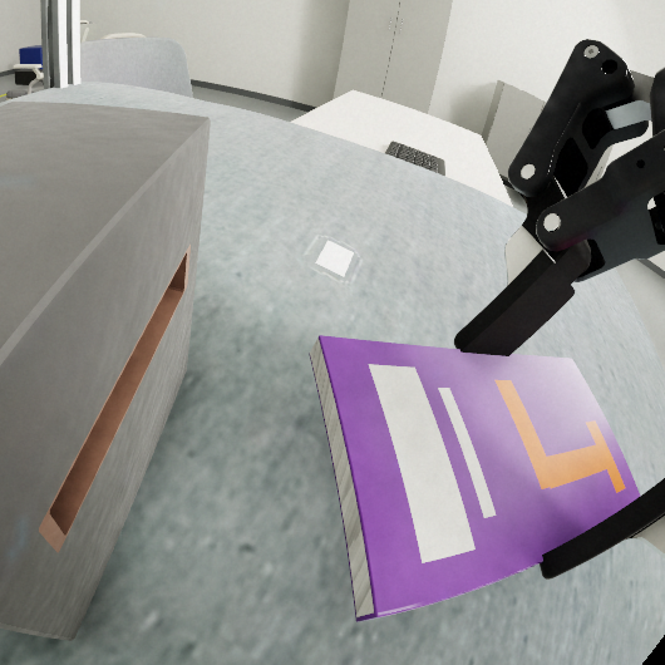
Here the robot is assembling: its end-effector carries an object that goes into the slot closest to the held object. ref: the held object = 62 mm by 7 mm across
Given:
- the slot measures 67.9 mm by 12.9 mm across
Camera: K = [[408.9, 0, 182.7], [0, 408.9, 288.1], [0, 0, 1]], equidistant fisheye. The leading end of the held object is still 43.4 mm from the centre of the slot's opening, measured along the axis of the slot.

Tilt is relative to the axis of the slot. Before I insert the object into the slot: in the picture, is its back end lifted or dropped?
Lifted
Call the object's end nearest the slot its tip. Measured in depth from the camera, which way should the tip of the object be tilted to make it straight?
Away from the camera
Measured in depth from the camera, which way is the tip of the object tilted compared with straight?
Toward the camera
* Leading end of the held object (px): (340, 462)
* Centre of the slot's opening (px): (135, 370)
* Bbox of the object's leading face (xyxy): [308, 334, 377, 622]
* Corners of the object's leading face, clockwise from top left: (319, 334), (377, 617), (355, 622), (308, 353)
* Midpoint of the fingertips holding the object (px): (497, 460)
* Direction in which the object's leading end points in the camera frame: [-0.99, -0.13, -0.08]
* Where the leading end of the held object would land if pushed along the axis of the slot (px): (125, 407)
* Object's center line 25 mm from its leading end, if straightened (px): (448, 480)
